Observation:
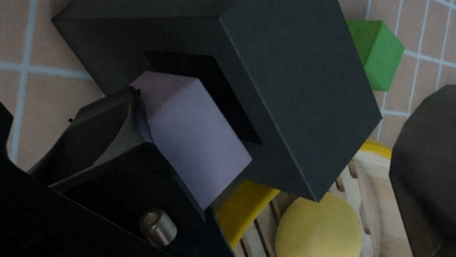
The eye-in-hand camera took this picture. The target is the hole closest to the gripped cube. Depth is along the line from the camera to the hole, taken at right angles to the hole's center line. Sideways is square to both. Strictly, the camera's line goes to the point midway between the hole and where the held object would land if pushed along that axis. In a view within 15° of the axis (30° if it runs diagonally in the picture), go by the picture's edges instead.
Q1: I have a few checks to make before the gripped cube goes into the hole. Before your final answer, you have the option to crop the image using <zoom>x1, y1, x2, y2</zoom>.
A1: <zoom>100, 0, 310, 210</zoom>
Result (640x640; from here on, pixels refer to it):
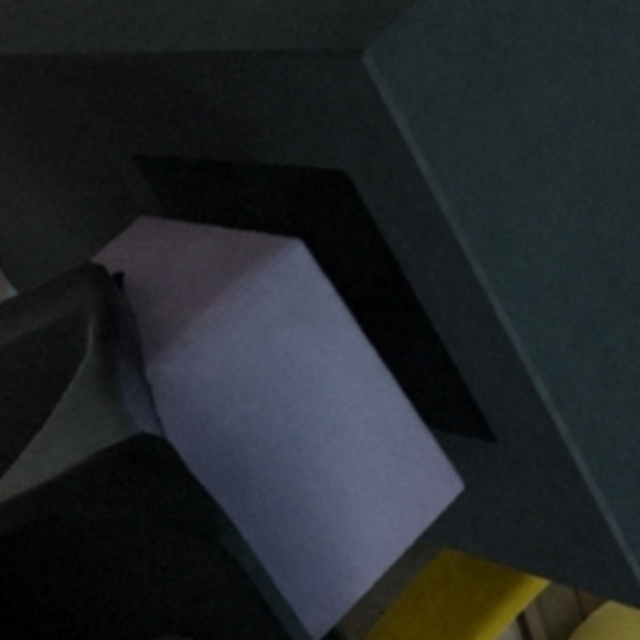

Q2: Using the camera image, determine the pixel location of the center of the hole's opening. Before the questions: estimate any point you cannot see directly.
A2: [307, 295]

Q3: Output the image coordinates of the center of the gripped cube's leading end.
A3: [300, 342]

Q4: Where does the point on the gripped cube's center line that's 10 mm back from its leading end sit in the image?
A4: [239, 400]

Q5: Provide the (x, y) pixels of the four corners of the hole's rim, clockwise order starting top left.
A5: [125, 153], [345, 169], [500, 444], [278, 390]

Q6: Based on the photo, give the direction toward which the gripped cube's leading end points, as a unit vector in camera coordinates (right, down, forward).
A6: [0.66, -0.67, 0.35]

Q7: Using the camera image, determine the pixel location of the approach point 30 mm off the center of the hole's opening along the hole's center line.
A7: [122, 480]

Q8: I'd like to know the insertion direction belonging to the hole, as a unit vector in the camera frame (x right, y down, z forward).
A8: [0.62, -0.67, 0.41]

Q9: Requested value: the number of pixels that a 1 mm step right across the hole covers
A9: 9.0

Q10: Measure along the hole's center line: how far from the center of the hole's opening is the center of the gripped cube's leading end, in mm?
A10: 2 mm

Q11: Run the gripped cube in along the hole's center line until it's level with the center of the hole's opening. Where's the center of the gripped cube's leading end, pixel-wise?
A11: [313, 329]

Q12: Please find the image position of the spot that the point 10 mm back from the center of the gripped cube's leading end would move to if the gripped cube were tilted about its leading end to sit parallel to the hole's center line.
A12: [242, 400]

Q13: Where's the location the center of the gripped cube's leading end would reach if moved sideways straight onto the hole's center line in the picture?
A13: [294, 308]

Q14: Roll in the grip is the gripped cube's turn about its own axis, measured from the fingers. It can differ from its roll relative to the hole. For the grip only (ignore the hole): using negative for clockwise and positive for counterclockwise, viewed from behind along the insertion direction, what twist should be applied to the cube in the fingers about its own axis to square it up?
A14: -8°

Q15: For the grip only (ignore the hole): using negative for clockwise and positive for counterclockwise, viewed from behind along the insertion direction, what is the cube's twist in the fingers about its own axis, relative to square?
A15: 8°

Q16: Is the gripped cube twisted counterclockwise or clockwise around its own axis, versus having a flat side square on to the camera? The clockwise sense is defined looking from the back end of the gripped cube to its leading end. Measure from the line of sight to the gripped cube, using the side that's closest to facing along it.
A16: clockwise

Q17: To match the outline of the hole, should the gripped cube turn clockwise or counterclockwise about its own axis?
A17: clockwise

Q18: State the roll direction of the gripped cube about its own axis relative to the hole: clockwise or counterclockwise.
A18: counterclockwise

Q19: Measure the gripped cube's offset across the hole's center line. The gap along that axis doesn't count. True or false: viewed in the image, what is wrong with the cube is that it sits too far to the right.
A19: True

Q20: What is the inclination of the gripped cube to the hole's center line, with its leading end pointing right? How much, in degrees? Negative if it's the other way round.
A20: 1

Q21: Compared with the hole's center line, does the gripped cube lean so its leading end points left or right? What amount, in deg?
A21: 1° right

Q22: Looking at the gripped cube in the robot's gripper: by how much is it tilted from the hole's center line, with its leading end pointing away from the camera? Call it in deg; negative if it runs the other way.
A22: -4

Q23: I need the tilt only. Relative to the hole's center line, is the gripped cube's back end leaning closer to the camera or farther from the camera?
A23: farther

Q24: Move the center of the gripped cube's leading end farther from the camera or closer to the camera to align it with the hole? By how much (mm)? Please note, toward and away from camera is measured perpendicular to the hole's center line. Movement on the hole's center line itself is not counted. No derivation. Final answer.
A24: 5 mm closer

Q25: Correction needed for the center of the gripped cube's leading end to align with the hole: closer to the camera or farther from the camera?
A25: closer

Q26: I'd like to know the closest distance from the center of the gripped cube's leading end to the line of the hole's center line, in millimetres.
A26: 6
